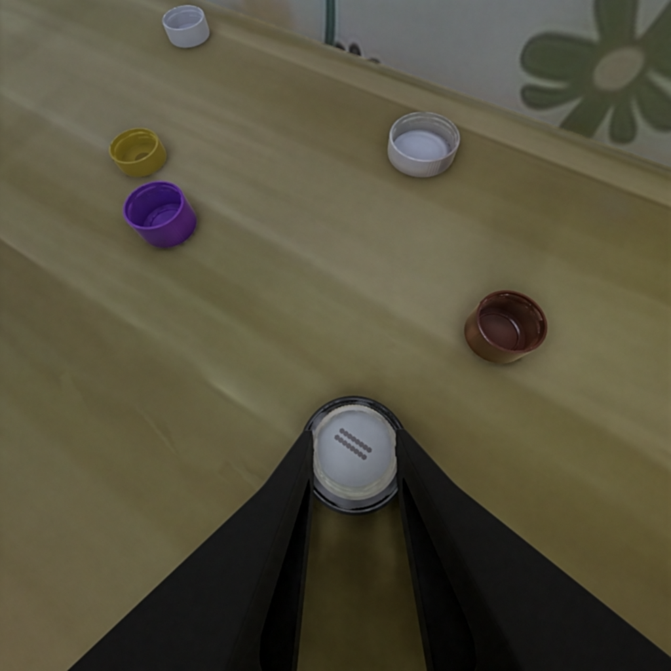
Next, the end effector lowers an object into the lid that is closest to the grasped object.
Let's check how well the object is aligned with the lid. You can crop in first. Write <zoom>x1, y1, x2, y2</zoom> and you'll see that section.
<zoom>240, 330, 450, 540</zoom>
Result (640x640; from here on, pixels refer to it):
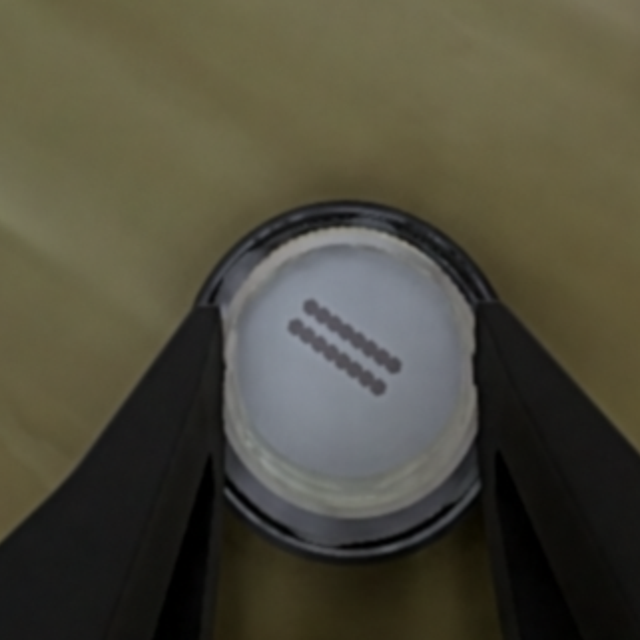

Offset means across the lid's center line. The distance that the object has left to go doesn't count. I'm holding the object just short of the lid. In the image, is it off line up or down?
up

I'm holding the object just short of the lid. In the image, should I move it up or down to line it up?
down

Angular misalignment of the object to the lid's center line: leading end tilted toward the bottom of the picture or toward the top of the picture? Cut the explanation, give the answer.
up

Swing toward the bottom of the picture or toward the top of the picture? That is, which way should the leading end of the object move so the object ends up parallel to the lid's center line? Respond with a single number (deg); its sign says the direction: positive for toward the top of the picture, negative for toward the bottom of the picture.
-12

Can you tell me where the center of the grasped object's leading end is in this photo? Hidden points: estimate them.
[347, 353]

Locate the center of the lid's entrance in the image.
[347, 371]

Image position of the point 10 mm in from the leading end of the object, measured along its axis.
[349, 371]

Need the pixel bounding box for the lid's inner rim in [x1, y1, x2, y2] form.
[185, 207, 510, 556]

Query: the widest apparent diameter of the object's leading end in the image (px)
259

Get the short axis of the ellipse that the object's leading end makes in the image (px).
247

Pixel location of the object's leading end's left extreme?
[223, 352]

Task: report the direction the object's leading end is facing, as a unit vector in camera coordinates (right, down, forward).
[0.04, 0.14, 0.99]

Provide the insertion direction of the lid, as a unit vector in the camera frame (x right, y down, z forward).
[0.03, 0.35, 0.94]

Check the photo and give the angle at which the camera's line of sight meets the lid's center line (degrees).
1

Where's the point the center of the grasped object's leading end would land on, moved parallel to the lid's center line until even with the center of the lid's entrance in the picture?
[346, 354]

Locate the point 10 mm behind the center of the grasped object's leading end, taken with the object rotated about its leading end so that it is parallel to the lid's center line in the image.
[349, 350]
